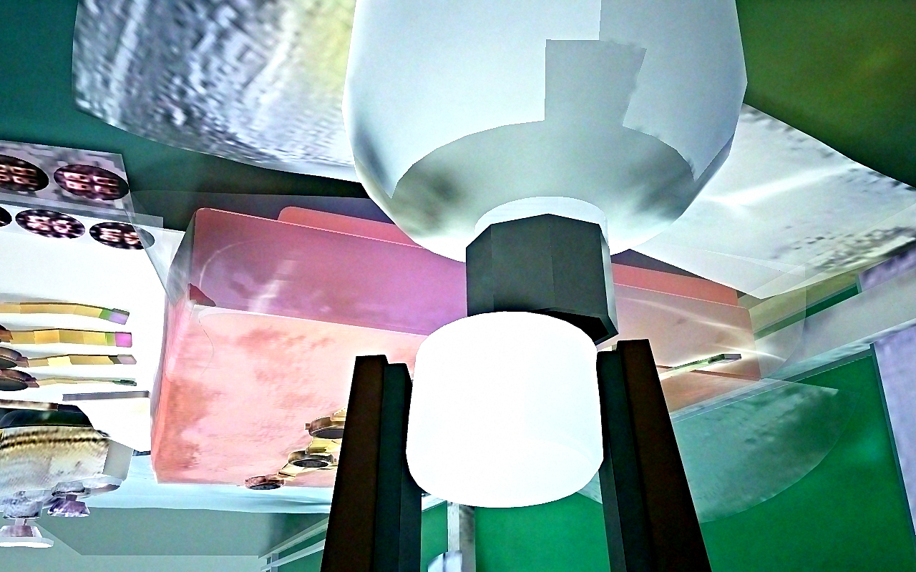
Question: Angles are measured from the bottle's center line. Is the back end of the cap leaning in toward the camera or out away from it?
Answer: toward
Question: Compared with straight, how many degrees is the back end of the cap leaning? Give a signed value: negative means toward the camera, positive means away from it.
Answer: -13.6°
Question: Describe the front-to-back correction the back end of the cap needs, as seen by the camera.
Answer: Leaning away from the camera
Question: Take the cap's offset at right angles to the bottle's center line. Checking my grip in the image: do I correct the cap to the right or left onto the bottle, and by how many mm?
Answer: Right, 6.2 mm
